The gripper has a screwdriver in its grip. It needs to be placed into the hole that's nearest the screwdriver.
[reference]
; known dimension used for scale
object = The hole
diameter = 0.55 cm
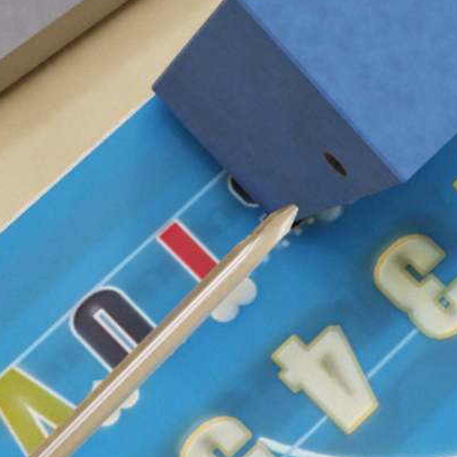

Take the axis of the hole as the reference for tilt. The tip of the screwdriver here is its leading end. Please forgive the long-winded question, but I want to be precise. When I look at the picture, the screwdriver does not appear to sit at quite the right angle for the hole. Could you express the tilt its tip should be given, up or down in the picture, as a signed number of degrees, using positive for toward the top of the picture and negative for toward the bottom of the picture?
-2°
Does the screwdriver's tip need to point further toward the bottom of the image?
Yes
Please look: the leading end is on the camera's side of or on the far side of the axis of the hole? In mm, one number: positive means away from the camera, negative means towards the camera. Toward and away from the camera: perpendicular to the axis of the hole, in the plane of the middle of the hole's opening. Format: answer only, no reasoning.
-4.3
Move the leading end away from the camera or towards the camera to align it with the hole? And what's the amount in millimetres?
Away, 4.3 mm
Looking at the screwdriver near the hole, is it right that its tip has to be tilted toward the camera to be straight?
No
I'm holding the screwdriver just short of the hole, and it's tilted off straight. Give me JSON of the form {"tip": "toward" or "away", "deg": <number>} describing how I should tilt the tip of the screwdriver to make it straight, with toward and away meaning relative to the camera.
{"tip": "away", "deg": 6}
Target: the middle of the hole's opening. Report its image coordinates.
(335, 163)
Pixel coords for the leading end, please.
(295, 206)
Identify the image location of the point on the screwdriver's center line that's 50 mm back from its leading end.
(73, 431)
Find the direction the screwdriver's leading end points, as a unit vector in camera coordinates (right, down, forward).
[0.69, -0.71, 0.10]
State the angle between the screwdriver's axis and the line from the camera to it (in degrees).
84 degrees
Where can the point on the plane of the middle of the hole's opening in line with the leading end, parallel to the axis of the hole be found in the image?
(342, 162)
